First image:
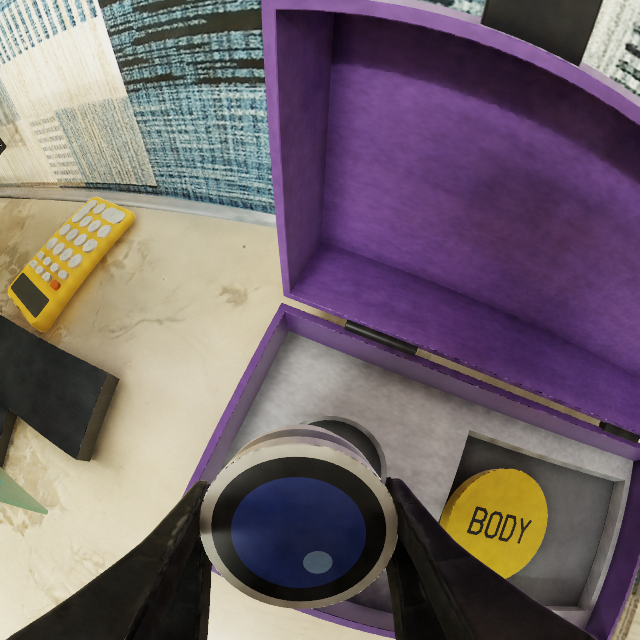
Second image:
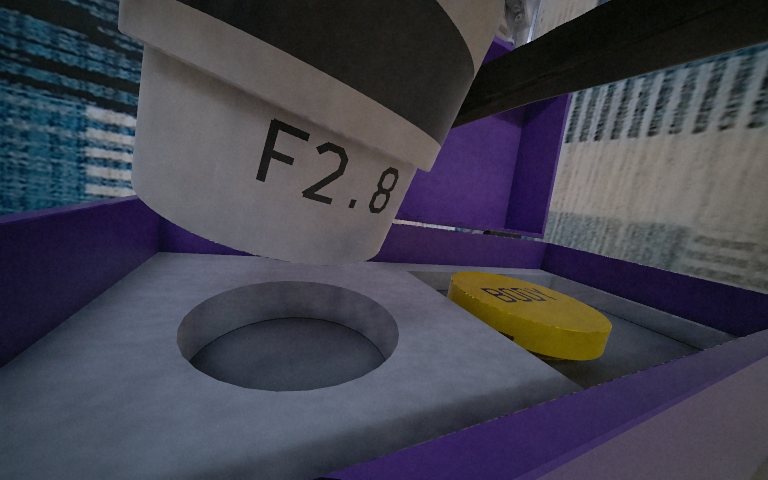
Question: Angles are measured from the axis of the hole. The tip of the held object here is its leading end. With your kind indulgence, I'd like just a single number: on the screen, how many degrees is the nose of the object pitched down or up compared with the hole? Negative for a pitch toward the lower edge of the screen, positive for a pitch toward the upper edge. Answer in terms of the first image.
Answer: +17°
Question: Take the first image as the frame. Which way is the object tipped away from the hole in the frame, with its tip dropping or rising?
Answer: rising
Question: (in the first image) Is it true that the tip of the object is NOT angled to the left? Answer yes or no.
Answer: no
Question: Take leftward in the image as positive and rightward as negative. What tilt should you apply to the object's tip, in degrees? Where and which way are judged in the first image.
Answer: -2°
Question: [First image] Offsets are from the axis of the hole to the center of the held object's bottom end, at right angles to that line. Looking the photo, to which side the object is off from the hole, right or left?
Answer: Left
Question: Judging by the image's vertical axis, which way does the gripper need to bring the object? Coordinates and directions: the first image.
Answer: Up
